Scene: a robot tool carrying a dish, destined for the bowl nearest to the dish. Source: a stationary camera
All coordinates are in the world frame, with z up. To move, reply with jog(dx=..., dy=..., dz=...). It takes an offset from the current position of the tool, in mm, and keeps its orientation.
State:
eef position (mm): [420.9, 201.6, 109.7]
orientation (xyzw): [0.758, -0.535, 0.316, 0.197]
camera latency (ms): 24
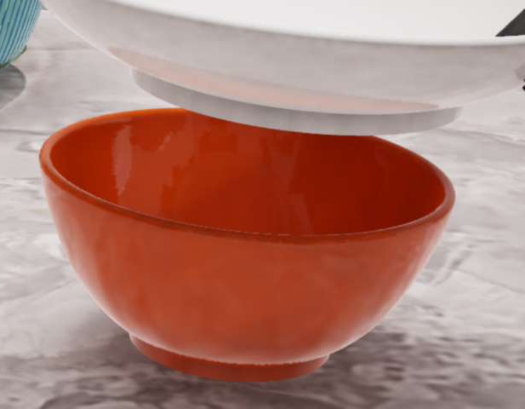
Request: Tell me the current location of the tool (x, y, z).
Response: [420.9, 201.6, 109.7]
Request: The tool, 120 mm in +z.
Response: jog(dx=0.0, dy=0.0, dz=120.0)
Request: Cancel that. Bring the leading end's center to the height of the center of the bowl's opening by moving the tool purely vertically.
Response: jog(dx=0.0, dy=0.0, dz=-28.7)
